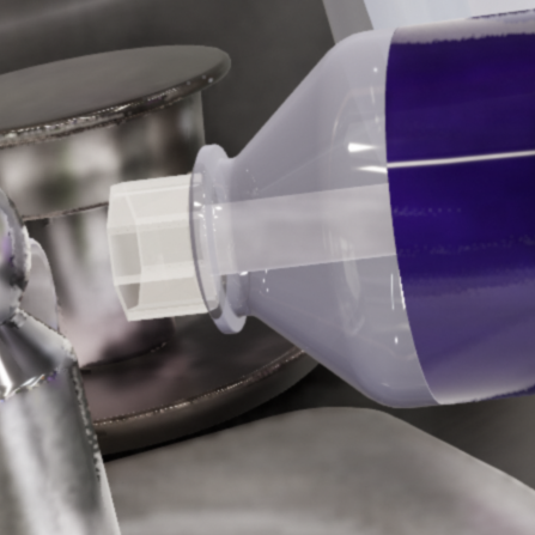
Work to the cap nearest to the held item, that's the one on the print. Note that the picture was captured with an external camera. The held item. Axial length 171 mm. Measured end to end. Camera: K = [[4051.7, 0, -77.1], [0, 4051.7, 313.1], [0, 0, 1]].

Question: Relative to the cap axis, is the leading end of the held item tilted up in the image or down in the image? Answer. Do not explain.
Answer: Down

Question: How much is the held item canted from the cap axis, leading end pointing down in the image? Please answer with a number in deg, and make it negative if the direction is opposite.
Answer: 3

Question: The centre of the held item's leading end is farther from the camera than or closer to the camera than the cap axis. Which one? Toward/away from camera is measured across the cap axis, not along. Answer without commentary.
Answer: Farther

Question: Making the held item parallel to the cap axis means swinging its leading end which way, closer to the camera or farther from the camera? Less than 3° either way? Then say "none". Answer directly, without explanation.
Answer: none

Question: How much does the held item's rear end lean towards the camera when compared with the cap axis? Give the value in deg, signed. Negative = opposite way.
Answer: 1

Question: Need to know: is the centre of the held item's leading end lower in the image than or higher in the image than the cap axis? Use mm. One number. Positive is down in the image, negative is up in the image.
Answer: -9.5

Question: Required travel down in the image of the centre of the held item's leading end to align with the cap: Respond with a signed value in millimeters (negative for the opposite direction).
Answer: 9.5

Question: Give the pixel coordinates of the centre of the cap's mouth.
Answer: (38, 332)

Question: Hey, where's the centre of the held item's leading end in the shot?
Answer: (125, 251)

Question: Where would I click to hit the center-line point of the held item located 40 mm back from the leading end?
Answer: (436, 215)

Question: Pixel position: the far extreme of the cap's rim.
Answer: (57, 330)

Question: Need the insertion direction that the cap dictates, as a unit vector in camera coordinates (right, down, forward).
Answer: [-0.96, 0.06, 0.27]

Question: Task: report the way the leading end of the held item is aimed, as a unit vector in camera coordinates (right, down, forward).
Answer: [-0.95, 0.11, 0.28]

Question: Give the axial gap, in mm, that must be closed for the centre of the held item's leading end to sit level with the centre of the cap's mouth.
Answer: 10.5 mm

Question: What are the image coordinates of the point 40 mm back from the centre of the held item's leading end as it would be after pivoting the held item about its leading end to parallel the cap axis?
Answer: (438, 229)
